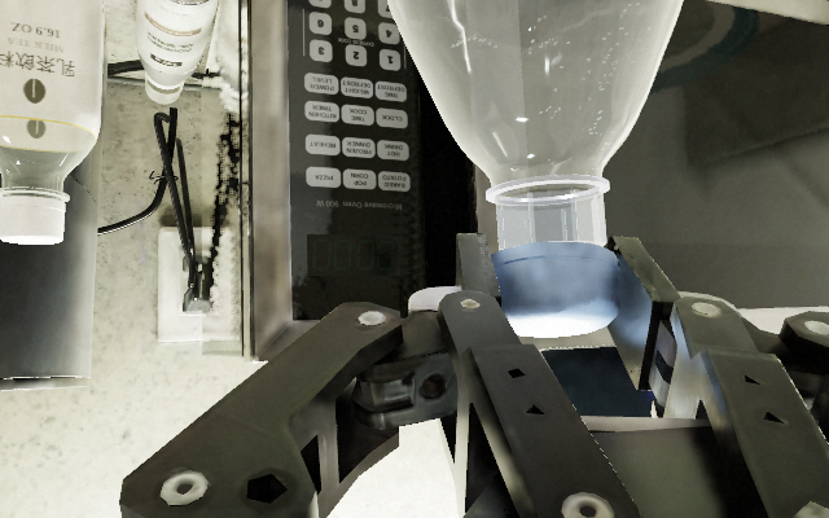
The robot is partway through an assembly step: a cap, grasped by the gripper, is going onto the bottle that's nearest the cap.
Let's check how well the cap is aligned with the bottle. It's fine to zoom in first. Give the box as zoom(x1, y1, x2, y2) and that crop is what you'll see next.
zoom(460, 160, 660, 360)
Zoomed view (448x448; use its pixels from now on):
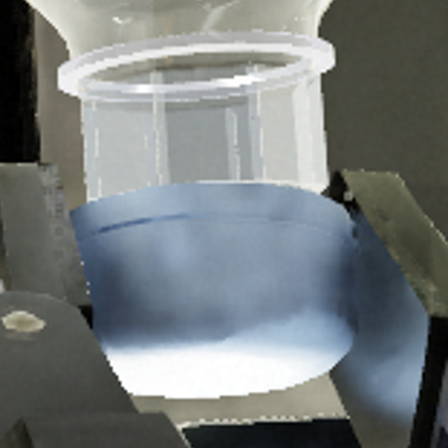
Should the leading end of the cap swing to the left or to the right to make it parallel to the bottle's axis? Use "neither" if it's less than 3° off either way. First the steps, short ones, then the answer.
Leading end at (196, 228)
10 mm back along its center line: (201, 316)
If it were straight, that would be at (202, 319)
The difference has a component of 0.9 px to the left
At about 9.38 px/mm, that's 0.9 / 9.38 = 0.1 mm
Its back end leans asin(0.1 / 10) = 1° that way, so its leading end points to the right
=> neither
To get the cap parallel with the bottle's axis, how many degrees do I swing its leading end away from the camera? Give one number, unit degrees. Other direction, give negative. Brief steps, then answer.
If it were straight, the cap would be seen about 84° from end-on
It's seen about 72° from end-on
Its back end leans 84 - 72 = 12° nearer to the camera, so its leading end points further from the camera
=> -12
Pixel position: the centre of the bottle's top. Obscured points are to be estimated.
(203, 199)
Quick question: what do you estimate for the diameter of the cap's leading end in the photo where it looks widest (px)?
300 px
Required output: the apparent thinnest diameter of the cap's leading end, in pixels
93 px
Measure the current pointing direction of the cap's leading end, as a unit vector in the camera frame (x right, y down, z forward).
[0.02, -0.95, 0.32]
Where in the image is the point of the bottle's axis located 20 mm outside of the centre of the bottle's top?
(214, 383)
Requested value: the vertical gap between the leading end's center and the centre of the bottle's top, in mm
3.1 mm
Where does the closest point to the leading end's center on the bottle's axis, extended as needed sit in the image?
(205, 228)
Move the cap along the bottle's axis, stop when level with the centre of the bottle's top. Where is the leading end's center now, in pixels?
(195, 200)
